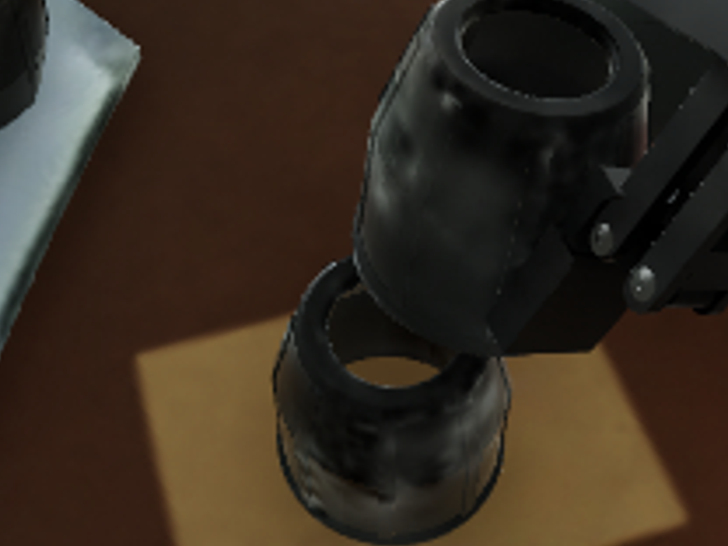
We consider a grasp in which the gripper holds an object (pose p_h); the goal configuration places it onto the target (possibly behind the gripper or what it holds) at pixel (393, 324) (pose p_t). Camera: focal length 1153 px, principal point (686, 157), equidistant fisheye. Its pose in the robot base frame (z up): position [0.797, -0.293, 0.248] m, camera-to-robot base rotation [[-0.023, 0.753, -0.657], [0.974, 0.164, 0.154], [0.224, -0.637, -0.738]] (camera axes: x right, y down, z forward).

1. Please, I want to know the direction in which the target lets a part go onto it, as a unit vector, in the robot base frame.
[0.00, 0.00, -1.00]
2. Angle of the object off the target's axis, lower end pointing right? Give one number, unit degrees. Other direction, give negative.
-4
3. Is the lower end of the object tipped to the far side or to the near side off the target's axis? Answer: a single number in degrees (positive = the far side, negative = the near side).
-7
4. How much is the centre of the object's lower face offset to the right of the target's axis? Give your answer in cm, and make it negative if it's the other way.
1.45
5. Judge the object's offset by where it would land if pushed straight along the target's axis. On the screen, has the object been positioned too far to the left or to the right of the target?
It has been positioned too far to the right.
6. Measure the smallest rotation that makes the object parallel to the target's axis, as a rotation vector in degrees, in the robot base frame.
[4, 7, 0]
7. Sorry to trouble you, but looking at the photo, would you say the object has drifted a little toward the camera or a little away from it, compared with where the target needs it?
away
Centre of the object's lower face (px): (485, 250)
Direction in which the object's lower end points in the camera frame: [-0.29, 0.71, 0.64]
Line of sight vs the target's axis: 31°
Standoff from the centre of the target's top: 0.63 cm
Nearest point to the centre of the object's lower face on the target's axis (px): (394, 305)
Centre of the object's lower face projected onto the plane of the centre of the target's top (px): (481, 270)
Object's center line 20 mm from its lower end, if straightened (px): (496, 178)
